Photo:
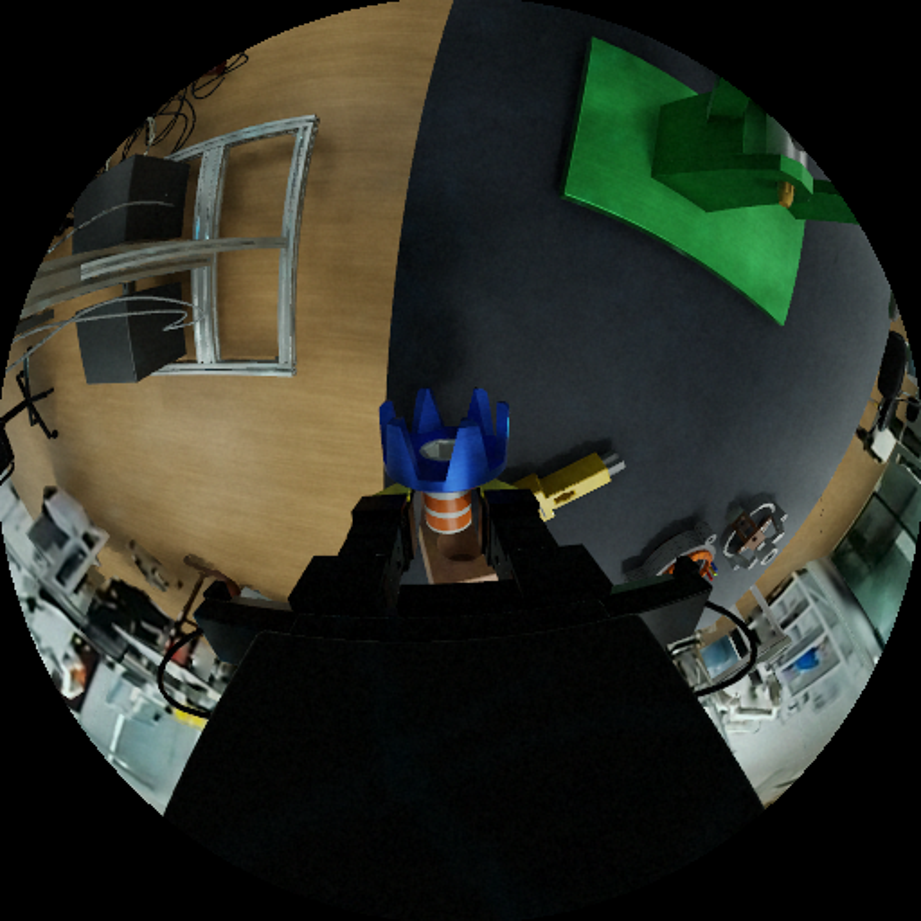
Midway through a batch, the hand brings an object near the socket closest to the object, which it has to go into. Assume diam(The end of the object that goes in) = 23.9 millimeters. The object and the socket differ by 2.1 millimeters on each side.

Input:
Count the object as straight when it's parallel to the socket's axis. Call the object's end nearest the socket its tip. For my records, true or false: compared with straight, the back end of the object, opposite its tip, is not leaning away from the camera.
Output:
False
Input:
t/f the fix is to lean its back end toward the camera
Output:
true
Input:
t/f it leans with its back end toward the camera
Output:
false
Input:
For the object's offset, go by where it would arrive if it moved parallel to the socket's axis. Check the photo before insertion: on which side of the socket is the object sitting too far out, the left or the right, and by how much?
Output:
The left, 6.8 mm
